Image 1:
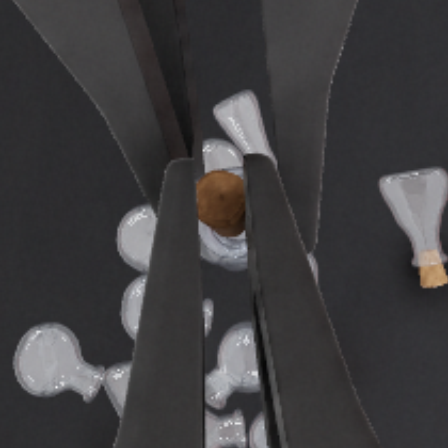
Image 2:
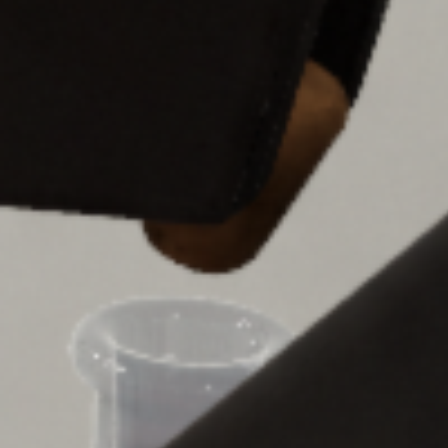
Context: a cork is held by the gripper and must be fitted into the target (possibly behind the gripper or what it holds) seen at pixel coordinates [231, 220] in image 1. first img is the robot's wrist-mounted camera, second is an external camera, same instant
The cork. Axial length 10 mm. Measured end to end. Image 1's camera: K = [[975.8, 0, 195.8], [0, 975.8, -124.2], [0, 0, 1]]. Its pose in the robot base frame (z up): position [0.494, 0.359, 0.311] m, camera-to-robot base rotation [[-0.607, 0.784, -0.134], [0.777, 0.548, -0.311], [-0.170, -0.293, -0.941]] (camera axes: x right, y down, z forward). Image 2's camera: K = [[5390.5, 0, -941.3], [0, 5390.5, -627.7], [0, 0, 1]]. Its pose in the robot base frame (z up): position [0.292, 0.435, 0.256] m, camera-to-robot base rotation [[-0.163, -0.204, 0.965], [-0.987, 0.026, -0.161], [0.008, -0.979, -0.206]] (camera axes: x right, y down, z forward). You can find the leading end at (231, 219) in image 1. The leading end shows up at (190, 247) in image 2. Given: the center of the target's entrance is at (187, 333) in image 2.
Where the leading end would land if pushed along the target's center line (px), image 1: (235, 218)

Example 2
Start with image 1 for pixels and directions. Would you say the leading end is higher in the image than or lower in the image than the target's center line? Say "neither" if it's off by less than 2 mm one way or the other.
neither

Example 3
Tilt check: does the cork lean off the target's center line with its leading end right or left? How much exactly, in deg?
Right, 2 deg
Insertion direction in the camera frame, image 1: [0.17, 0.29, 0.94]
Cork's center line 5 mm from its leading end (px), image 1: (224, 209)
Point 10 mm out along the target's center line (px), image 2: (199, 123)
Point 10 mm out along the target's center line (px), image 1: (220, 223)

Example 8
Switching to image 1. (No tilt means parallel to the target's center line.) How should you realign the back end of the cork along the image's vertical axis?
Tilt it down
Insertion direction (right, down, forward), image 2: [-0.01, 0.98, 0.21]
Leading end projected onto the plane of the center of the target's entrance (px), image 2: (185, 338)
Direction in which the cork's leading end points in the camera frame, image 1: [0.20, 0.57, 0.80]
